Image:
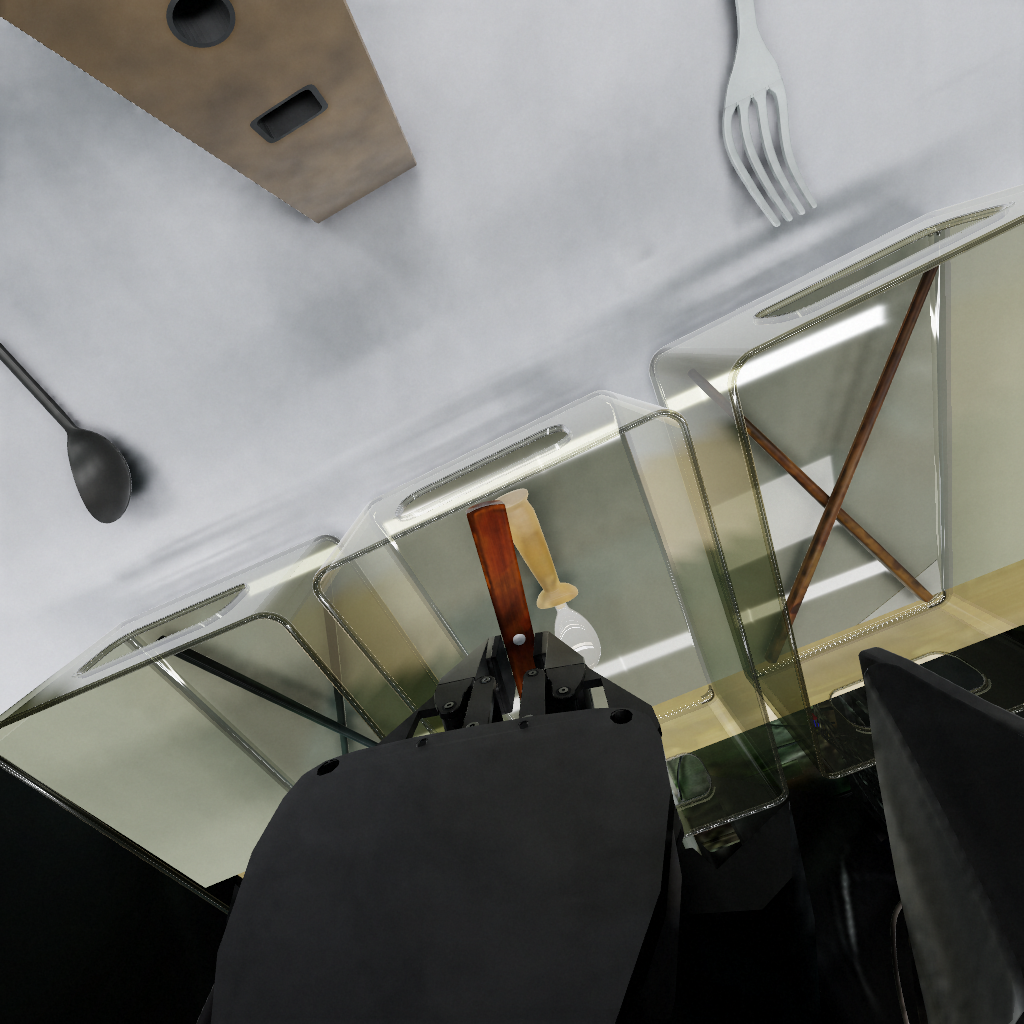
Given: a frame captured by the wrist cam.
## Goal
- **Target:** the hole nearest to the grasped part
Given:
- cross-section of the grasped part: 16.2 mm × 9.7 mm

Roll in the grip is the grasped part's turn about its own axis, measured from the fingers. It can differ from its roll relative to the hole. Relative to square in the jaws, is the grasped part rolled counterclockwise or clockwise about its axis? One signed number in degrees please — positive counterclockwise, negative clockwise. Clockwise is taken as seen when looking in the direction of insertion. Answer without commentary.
-10
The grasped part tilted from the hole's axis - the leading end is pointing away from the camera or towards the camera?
Away
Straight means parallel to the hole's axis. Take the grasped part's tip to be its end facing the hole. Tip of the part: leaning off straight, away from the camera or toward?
Away
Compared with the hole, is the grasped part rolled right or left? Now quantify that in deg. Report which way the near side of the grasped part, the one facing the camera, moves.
Right, 9°
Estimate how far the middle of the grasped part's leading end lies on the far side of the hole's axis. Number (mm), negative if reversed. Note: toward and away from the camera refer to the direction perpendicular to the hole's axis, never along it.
+6
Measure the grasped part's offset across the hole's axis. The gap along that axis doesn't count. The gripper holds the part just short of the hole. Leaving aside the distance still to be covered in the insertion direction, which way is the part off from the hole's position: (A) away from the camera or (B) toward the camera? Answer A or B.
A
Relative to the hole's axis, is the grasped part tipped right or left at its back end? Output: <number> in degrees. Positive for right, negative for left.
-14
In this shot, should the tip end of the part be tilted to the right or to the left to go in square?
It should be tilted to the left.
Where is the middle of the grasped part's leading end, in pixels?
[484, 504]
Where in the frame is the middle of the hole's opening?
[290, 115]
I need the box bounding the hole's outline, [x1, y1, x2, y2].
[254, 87, 324, 140]
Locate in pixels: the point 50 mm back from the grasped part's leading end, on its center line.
[511, 611]
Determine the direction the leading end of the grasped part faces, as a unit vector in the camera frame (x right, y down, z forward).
[-0.23, -0.94, -0.24]
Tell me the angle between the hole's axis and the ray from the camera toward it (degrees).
64°
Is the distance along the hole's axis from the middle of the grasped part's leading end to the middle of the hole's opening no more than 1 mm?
No
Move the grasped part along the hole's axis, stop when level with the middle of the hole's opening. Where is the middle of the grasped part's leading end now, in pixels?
[284, 133]
